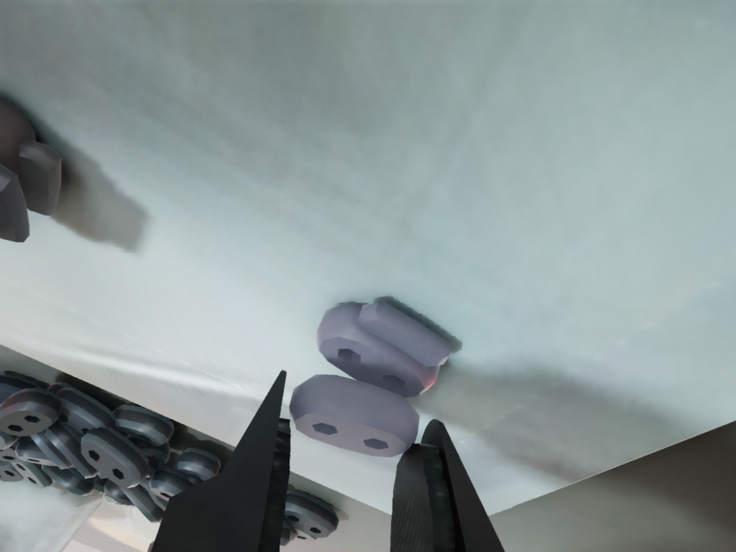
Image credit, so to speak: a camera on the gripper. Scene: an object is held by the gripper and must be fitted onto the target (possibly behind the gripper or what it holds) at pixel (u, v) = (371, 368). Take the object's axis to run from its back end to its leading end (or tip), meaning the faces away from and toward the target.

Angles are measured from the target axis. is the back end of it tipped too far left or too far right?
right
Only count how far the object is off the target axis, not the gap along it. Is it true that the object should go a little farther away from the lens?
No
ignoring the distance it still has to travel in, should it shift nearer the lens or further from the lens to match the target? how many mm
nearer the lens, 7 mm
